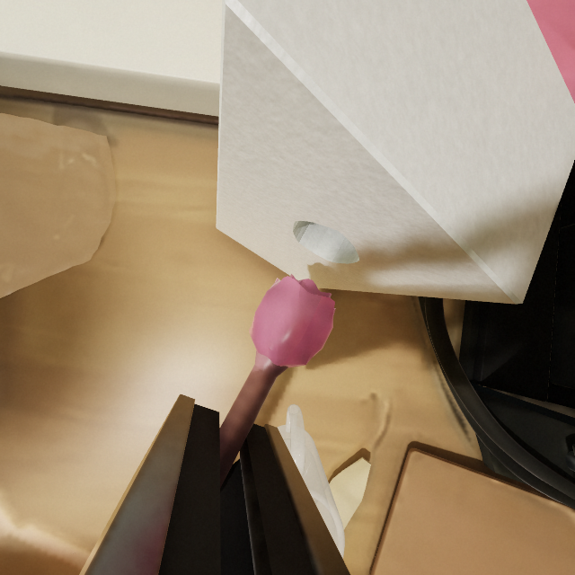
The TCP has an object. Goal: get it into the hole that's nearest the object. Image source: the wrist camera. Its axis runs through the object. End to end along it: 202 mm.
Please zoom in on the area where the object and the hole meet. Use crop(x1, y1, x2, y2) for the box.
crop(140, 130, 460, 450)
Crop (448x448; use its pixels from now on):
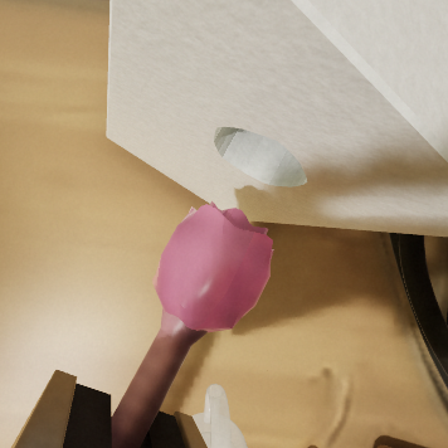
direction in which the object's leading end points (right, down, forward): [0.47, -0.87, 0.13]
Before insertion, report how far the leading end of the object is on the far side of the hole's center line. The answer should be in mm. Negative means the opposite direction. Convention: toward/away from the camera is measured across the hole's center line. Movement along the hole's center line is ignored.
+0.3
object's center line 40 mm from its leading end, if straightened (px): (136,407)
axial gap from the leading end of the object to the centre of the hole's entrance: 12.2 mm
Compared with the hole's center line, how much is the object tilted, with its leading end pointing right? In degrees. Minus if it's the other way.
0
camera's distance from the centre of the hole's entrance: 6.1 cm
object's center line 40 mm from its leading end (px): (138,407)
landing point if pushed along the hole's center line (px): (266,165)
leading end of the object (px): (239,216)
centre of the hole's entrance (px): (257,160)
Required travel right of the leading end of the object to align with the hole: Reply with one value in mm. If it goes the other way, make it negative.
-2.2
